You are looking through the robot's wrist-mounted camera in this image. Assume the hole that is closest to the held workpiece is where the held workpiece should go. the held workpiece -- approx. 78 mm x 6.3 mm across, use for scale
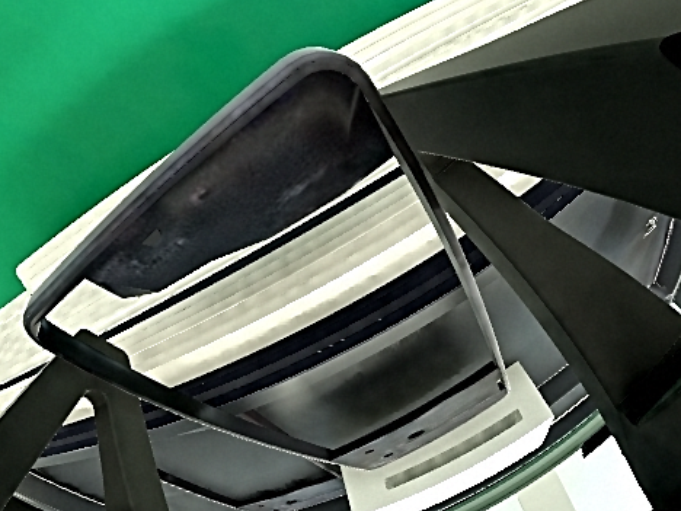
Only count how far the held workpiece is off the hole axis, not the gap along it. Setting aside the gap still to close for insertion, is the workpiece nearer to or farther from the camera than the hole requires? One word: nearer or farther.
farther
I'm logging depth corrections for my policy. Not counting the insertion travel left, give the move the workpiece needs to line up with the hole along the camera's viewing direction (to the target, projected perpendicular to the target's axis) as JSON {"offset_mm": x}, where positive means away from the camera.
{"offset_mm": -7.6}
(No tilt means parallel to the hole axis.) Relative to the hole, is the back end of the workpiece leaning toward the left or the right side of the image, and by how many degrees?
Toward the left side, 9 degrees
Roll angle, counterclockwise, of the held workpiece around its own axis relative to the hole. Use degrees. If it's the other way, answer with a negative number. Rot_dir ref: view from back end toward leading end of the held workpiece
-1
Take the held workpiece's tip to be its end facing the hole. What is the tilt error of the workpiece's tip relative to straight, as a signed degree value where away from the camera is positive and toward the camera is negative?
+5°
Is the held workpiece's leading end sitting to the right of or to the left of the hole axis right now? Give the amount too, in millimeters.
Left, 4.1 mm
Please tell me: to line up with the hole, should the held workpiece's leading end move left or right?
Right
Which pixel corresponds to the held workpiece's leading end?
(438, 432)
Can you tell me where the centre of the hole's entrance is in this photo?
(454, 452)
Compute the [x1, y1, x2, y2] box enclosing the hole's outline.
[383, 408, 523, 490]
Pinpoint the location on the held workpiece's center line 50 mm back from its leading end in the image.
(407, 412)
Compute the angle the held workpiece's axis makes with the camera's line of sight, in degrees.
17°
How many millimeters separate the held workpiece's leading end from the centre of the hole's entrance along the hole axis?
Unclear when looking along the axis: about 8 to 30 mm. A side view would settle it.
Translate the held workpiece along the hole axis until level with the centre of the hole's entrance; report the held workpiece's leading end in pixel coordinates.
(443, 443)
